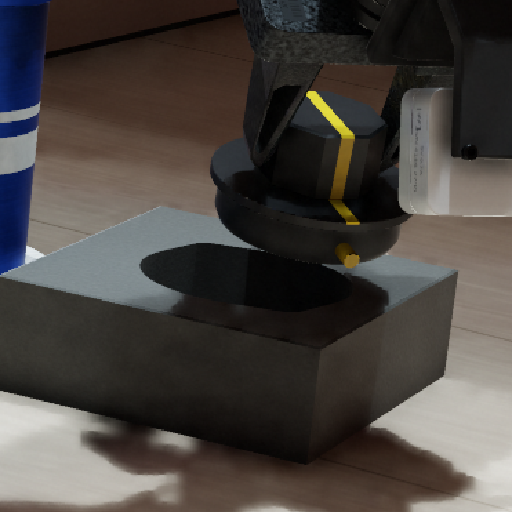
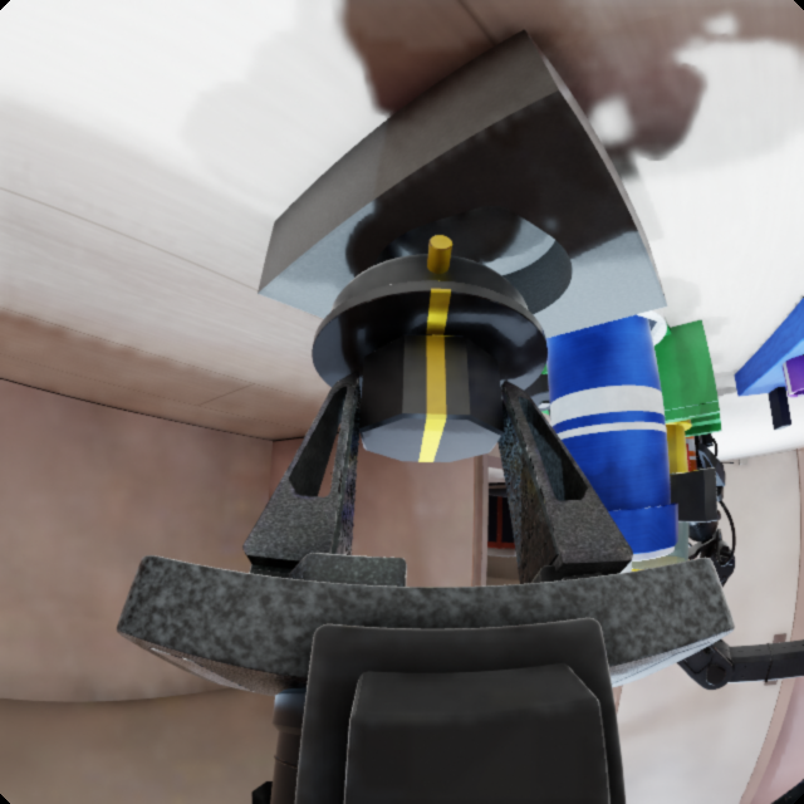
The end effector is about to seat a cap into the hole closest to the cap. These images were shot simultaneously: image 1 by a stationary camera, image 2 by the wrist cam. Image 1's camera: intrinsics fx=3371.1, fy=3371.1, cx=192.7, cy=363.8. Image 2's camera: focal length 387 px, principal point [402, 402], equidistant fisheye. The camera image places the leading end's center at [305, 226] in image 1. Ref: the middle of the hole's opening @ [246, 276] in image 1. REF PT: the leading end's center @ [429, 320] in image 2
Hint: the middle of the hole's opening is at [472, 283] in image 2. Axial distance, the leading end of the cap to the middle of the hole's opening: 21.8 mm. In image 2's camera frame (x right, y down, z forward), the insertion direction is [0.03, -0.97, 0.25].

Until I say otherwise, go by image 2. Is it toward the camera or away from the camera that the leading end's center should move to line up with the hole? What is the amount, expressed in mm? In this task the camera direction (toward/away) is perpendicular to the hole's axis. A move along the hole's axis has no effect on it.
Away, 9.9 mm

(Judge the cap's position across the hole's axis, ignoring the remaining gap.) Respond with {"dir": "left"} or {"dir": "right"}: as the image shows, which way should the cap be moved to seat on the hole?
{"dir": "right"}

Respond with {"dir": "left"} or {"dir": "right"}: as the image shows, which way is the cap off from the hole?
{"dir": "left"}

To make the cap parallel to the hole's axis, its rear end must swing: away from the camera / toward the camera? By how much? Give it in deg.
Away, 10°

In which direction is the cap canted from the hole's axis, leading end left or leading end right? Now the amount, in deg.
Left, 1°
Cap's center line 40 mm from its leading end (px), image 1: [324, 127]
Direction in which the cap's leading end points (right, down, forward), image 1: [-0.16, 0.89, 0.44]
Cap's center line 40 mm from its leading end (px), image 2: [430, 425]
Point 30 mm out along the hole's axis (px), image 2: [476, 351]
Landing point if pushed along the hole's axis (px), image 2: [429, 270]
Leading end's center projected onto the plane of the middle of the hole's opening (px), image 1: [298, 282]

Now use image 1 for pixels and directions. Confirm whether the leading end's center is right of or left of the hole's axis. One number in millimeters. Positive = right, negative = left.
19.6

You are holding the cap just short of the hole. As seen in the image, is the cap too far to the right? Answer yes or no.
Yes

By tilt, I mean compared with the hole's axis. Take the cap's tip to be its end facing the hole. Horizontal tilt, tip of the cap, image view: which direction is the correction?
Right

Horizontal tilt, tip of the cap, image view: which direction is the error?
Left
